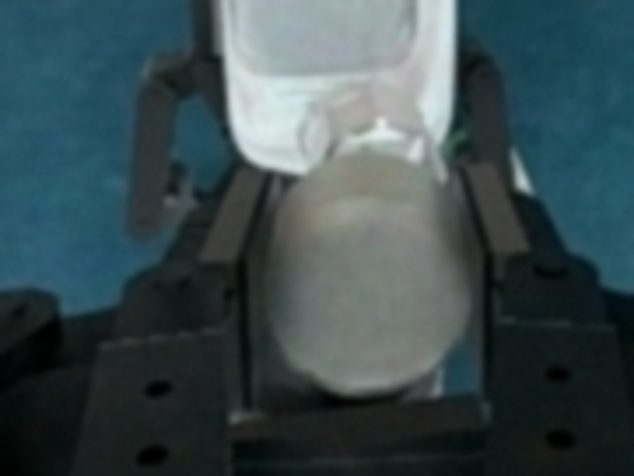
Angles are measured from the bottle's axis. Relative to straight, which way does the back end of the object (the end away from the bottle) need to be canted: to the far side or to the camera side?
Far side
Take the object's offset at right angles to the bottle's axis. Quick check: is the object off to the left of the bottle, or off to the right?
It's off to the left.
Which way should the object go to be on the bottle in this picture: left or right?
right
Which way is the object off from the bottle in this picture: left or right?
left
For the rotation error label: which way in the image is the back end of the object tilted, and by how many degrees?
Left, 5°
